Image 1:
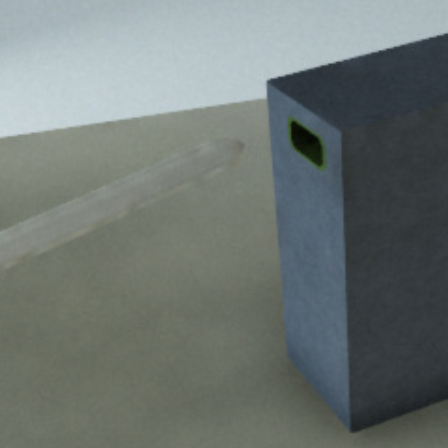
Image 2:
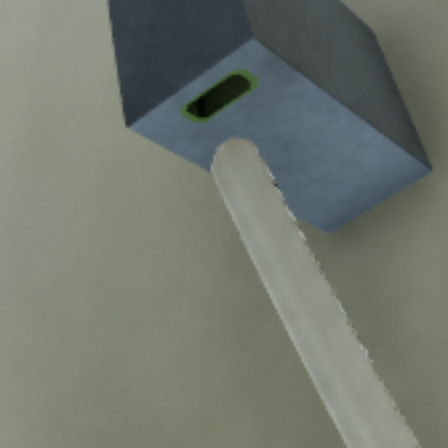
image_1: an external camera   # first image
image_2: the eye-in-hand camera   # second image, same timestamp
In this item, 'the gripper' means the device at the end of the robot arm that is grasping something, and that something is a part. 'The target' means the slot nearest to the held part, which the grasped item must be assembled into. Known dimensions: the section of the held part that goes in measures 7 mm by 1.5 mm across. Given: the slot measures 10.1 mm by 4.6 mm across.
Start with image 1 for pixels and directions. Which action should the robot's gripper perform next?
Swing the part's rear end 8 degrees up in the image and 5 degrees farther from the camera, pivoting on its leading end. Turn it 6 degrees counterclockwise, as seen from its rear end. Move the part 2.2 mm down in the image and 2.4 mm farther from the camera. Then slide it straight in.
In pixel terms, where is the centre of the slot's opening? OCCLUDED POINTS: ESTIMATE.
(306, 143)
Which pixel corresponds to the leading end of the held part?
(240, 145)
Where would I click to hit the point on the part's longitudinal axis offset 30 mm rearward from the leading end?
(49, 229)
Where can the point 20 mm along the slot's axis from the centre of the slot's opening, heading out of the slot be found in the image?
(179, 178)
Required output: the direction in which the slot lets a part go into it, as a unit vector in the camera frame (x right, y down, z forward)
[0.93, -0.28, 0.22]
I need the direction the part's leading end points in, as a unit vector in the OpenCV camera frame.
[0.86, -0.41, 0.29]
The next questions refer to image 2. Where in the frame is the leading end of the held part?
(226, 144)
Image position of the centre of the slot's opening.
(219, 96)
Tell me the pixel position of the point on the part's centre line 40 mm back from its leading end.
(363, 410)
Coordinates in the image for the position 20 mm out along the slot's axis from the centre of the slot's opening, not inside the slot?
(249, 213)
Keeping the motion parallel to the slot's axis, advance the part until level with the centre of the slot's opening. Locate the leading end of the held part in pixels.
(211, 83)
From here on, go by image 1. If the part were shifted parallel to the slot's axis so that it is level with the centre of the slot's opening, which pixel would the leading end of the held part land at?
(308, 126)
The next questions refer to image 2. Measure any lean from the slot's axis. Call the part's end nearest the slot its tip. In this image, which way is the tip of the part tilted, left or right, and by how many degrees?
Left, 9 degrees
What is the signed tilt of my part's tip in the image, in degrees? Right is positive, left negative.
-9°
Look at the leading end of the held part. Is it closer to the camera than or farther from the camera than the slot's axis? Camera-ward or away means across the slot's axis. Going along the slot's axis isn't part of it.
closer
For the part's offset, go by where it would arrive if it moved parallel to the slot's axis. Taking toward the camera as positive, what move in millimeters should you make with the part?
-3.2 mm
